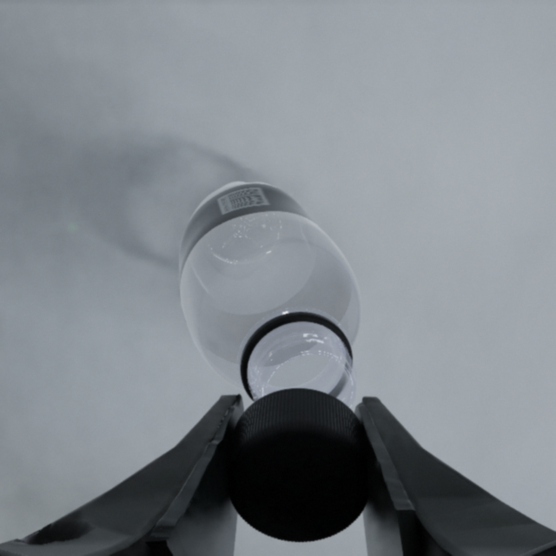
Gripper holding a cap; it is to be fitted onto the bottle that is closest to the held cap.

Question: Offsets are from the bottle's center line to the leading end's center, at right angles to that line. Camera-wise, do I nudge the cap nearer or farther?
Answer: nearer
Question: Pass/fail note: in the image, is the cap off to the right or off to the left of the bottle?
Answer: Off to the left
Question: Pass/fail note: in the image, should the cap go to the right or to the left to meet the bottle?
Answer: To the right
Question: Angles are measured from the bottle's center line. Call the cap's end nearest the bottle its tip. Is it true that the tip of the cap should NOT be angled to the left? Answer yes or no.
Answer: no
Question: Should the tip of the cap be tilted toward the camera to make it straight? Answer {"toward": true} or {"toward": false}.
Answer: {"toward": true}
